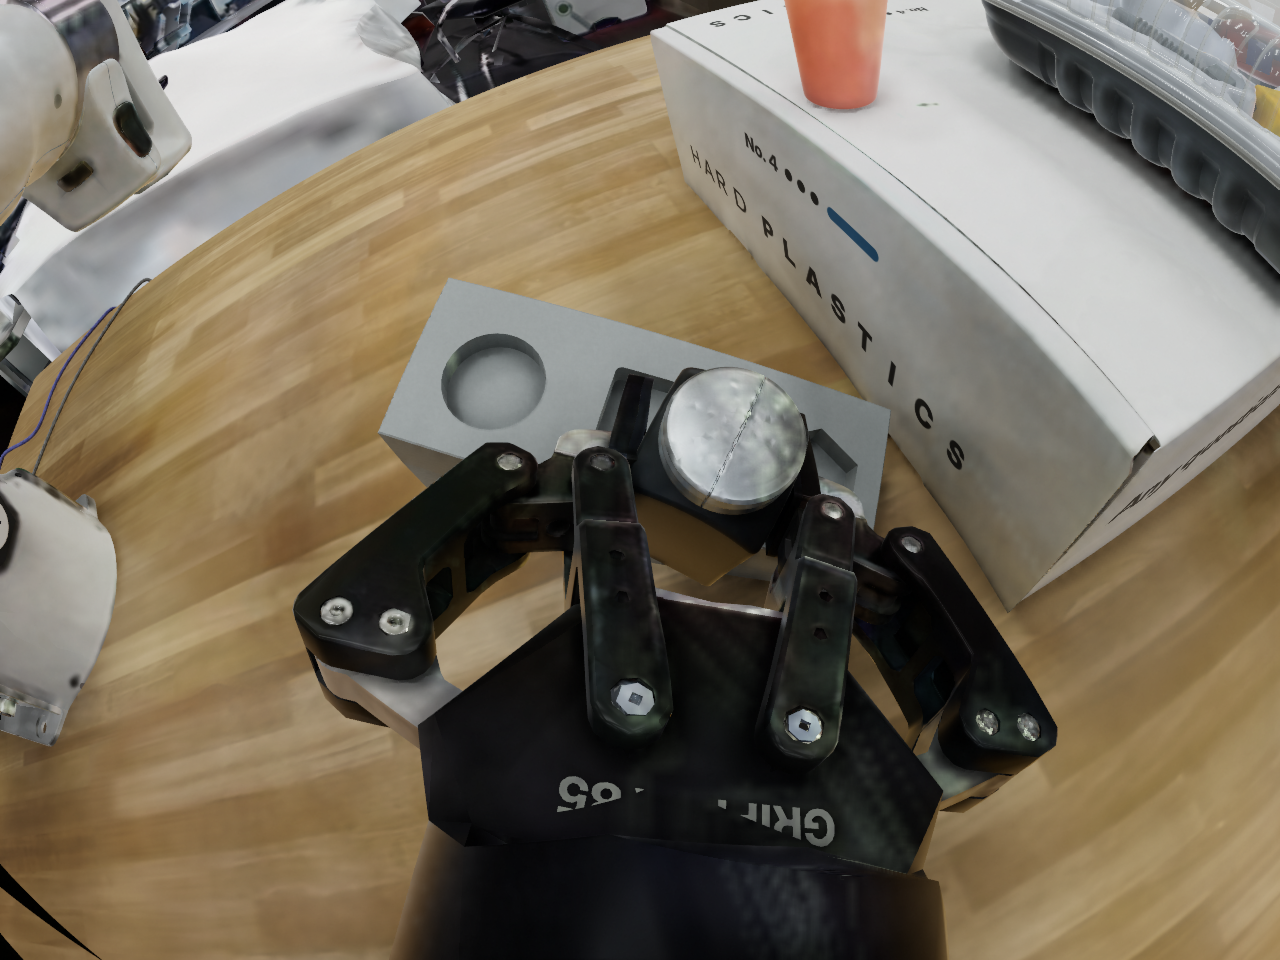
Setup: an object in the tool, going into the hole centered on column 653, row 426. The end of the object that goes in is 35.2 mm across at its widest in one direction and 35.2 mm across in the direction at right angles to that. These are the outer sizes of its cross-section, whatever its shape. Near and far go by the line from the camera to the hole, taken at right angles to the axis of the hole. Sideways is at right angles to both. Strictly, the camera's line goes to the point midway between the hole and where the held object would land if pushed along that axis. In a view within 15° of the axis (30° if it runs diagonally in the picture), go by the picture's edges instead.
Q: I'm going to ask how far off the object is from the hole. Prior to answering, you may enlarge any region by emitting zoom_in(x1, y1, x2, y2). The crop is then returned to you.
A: zoom_in(450, 340, 900, 790)
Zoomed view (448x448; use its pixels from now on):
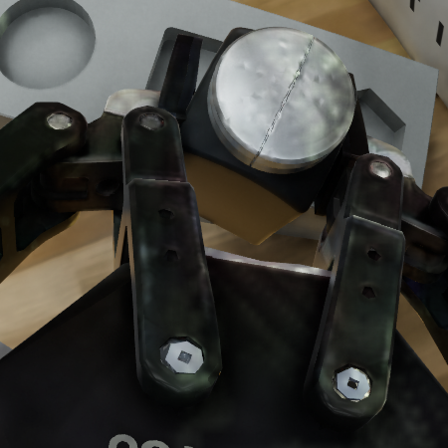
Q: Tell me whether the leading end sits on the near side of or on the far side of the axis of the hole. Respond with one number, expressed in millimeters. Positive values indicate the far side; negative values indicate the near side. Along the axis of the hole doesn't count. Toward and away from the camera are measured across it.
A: -24.9
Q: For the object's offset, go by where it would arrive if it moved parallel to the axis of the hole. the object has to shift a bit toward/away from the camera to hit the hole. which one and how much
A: away, 24.9 mm
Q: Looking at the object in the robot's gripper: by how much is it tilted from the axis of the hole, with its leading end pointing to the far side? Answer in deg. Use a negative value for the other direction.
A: -1
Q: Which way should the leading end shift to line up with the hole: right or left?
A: left
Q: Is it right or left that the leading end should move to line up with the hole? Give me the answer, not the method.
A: left
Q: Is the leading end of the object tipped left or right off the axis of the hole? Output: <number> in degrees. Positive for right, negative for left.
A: 1
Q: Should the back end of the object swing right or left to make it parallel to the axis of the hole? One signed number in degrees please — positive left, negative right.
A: -1
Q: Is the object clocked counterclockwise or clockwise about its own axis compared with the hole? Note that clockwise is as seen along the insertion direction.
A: clockwise
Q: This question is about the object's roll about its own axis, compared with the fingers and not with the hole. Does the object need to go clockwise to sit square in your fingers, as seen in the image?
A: No
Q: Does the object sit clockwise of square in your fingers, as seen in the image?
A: Yes
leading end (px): (231, 171)
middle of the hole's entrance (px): (202, 86)
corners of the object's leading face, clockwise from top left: (205, 98), (304, 148), (258, 247), (154, 194)
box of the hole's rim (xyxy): [134, 24, 267, 152]
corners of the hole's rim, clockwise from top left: (166, 24), (267, 55), (241, 152), (134, 120)
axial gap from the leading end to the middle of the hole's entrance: 9.0 mm
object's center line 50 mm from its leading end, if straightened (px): (266, 122)
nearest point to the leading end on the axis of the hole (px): (206, 76)
